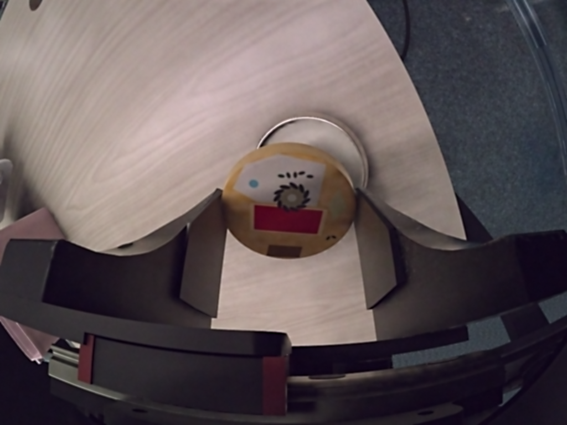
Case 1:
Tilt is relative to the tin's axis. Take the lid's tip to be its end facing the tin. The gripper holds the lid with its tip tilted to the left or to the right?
The tip is tilted to the left.
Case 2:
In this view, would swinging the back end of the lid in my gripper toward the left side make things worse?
No
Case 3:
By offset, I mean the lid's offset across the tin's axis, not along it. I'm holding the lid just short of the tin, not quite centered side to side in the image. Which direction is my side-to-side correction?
Rightward.
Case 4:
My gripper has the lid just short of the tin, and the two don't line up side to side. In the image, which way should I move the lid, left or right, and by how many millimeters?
Right, 6 mm
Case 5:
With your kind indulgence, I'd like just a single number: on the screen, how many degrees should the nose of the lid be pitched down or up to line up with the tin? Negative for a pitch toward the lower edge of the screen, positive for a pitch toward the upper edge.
-14.4°
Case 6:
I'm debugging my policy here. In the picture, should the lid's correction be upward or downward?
Upward
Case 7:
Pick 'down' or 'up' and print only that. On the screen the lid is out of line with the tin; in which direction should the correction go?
up
